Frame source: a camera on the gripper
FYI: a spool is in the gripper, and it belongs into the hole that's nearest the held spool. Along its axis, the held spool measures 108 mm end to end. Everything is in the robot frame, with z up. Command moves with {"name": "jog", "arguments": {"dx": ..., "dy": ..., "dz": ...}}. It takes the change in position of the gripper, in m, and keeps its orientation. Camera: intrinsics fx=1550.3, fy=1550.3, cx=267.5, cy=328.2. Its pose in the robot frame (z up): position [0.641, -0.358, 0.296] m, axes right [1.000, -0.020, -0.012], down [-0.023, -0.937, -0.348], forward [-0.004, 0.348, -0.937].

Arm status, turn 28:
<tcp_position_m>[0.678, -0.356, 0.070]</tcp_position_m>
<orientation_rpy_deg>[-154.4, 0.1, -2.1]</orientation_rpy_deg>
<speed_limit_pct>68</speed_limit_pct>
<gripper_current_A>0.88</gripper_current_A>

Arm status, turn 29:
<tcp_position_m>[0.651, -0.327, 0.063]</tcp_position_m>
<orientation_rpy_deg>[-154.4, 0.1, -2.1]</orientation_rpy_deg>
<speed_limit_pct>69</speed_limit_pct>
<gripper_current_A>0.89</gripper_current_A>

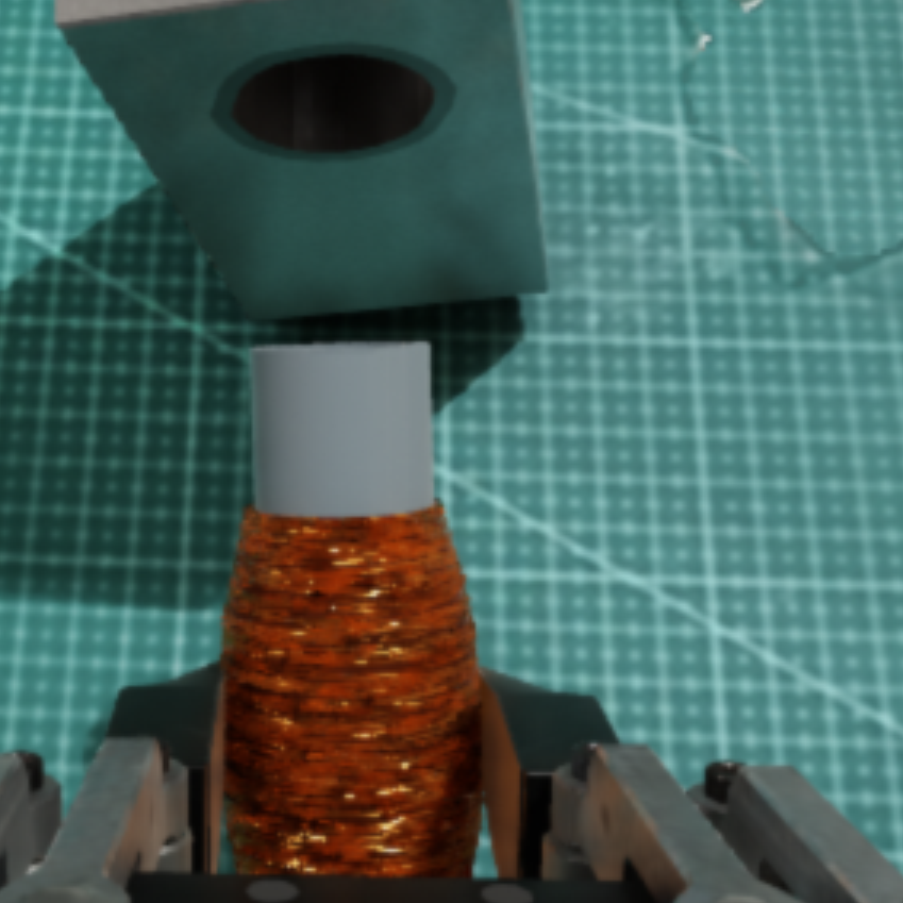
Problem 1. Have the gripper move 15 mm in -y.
{"name": "jog", "arguments": {"dx": 0.000, "dy": -0.015, "dz": 0.000}}

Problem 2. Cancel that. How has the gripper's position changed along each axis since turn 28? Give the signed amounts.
[-0.027, 0.029, -0.007]

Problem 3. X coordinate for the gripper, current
0.651 m

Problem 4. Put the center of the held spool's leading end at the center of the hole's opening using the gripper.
{"name": "jog", "arguments": {"dx": 0.000, "dy": 0.037, "dz": 0.000}}
